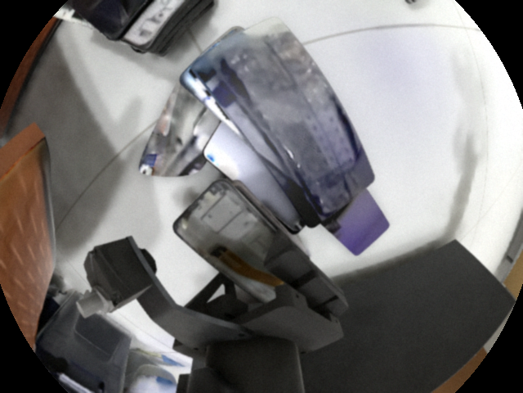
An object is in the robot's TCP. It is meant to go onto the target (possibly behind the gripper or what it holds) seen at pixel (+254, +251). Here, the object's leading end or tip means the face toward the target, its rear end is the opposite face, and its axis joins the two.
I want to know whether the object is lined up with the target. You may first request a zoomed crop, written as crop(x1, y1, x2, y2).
crop(140, 160, 350, 370)
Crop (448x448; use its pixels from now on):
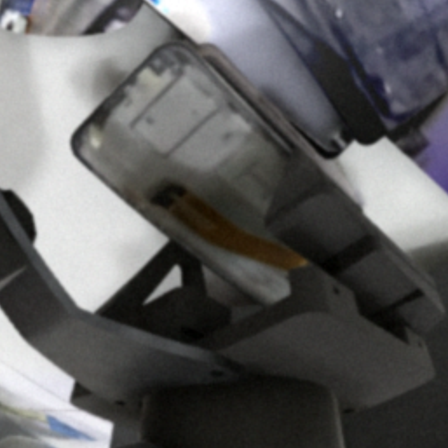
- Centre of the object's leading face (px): (245,210)
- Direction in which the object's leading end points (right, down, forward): [0.02, -0.34, 0.94]
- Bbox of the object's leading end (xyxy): [66, 28, 401, 318]

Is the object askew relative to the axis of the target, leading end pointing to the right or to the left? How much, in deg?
Right, 3.6°

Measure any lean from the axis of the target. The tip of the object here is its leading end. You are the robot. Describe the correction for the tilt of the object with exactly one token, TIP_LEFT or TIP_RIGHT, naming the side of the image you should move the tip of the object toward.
TIP_LEFT
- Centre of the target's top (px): (245,196)

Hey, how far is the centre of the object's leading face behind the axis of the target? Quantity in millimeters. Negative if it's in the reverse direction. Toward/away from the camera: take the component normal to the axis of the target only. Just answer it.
-4.2

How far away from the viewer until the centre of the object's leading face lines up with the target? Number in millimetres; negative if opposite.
4.2

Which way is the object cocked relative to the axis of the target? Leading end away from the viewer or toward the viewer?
Away
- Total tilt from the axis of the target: 5.2°
